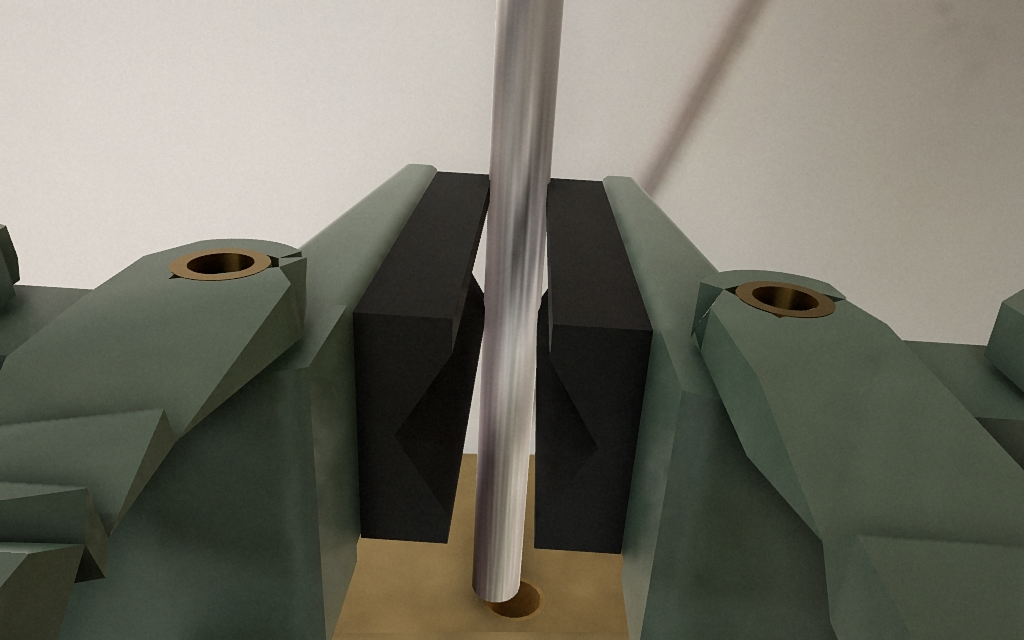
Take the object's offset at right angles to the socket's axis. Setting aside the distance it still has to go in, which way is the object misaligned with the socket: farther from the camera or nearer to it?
Farther
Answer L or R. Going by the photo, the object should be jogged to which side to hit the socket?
R
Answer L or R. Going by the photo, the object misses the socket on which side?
L
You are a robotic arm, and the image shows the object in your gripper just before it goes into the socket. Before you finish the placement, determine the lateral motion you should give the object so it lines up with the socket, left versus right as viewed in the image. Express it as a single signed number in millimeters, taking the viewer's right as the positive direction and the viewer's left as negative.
+3.1 mm
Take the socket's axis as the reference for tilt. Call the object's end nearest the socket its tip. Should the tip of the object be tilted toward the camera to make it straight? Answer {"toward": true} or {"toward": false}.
{"toward": true}
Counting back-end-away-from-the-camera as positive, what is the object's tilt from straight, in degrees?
-5 degrees
